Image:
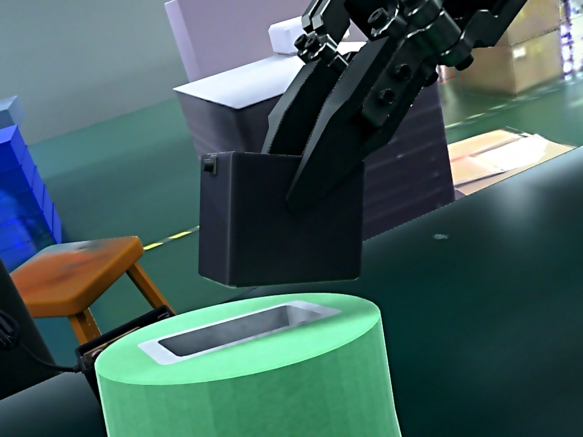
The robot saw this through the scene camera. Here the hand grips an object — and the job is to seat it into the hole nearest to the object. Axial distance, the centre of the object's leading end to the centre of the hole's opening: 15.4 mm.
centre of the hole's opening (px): [240, 327]
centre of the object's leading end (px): [280, 278]
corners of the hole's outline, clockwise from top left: [155, 341], [286, 304], [325, 314], [179, 358]
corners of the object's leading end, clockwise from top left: [195, 276], [320, 269], [364, 280], [228, 290]
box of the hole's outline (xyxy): [155, 304, 325, 358]
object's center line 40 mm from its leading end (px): [284, 157]
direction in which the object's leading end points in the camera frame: [-0.03, 1.00, 0.05]
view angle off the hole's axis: 76 degrees
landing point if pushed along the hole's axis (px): [287, 323]

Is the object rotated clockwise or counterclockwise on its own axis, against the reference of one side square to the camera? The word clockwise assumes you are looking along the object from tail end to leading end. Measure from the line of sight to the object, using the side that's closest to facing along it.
counterclockwise

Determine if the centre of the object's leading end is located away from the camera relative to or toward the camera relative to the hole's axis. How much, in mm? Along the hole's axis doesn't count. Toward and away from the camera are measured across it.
toward, 5.9 mm

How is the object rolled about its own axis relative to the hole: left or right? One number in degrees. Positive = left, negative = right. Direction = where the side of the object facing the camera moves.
-3

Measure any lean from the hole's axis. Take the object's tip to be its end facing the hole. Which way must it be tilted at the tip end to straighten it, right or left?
right

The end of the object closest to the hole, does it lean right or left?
It leans left.
